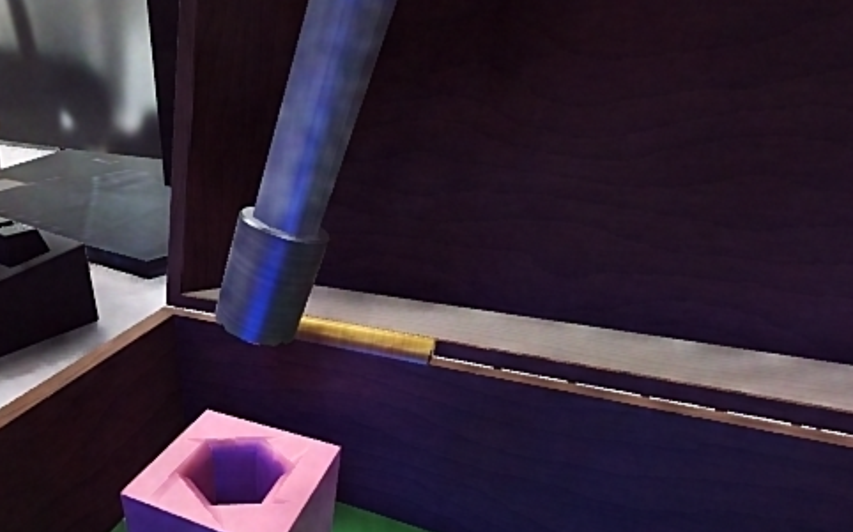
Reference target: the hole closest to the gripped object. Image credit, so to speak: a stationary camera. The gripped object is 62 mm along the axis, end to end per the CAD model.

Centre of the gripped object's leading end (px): [254, 326]
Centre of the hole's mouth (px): [235, 468]
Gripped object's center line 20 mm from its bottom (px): [301, 169]
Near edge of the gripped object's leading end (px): [255, 345]
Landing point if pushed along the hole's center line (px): [255, 456]
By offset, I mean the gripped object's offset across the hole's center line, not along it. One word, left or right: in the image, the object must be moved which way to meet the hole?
left
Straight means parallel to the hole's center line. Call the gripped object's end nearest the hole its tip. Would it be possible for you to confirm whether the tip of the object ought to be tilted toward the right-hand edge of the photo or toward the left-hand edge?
It ought to be tilted toward the right-hand edge.
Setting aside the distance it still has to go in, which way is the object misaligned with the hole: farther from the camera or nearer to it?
Farther
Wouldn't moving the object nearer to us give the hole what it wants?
Yes
